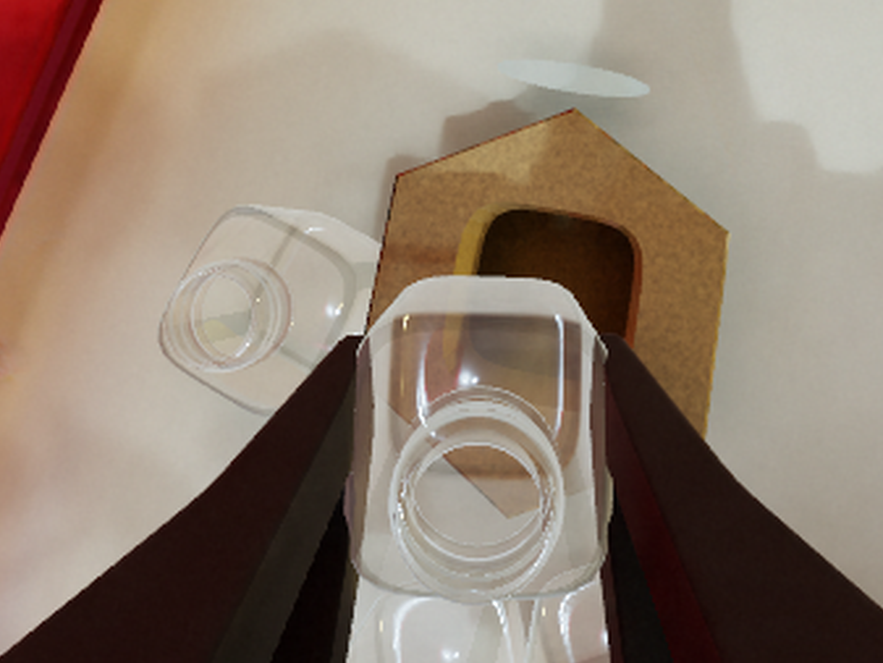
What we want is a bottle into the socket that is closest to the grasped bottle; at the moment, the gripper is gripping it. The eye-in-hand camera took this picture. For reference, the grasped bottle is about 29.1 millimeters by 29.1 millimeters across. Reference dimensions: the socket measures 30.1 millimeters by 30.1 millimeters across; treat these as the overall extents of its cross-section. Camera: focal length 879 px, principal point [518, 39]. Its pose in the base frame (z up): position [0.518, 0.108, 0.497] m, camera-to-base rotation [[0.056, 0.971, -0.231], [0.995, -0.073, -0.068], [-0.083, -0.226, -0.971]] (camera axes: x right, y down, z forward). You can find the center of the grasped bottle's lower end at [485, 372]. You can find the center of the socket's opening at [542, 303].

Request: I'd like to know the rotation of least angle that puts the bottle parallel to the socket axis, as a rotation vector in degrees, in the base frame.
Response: [6, -4, 0]

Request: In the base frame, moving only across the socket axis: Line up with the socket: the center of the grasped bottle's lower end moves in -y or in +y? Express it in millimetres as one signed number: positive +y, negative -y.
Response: 9

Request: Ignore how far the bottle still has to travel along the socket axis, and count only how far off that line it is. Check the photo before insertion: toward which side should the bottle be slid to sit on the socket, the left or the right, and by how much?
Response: The right, 9 mm

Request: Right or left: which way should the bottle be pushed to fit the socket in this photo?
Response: It should be pushed to the right.

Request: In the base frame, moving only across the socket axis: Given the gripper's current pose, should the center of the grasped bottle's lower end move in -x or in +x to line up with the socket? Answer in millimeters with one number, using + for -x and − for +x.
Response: 9

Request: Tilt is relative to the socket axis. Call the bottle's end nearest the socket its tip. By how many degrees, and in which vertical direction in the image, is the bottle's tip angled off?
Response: 4° up

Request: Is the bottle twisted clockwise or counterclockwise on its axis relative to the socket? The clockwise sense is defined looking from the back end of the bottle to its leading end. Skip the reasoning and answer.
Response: counterclockwise

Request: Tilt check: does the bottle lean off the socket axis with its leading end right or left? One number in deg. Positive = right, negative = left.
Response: -6

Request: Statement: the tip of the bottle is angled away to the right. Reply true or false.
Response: false

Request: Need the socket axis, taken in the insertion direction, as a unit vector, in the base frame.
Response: [0.00, 0.00, -1.00]

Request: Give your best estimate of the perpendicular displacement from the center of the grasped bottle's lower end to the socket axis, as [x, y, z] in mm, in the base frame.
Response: [-9.3, 9.1, 0.0]

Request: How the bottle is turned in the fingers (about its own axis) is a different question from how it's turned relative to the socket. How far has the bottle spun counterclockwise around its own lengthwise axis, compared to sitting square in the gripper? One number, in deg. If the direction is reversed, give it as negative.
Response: -1

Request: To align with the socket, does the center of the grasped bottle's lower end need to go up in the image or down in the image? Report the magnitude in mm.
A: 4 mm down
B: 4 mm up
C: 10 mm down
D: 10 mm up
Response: D

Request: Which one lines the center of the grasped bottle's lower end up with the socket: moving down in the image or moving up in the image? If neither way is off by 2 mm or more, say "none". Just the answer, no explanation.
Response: up
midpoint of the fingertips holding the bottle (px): [482, 374]
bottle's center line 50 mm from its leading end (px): [478, 481]
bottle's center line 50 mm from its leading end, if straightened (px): [424, 444]
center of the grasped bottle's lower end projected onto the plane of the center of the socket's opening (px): [489, 367]
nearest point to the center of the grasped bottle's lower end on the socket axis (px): [541, 305]
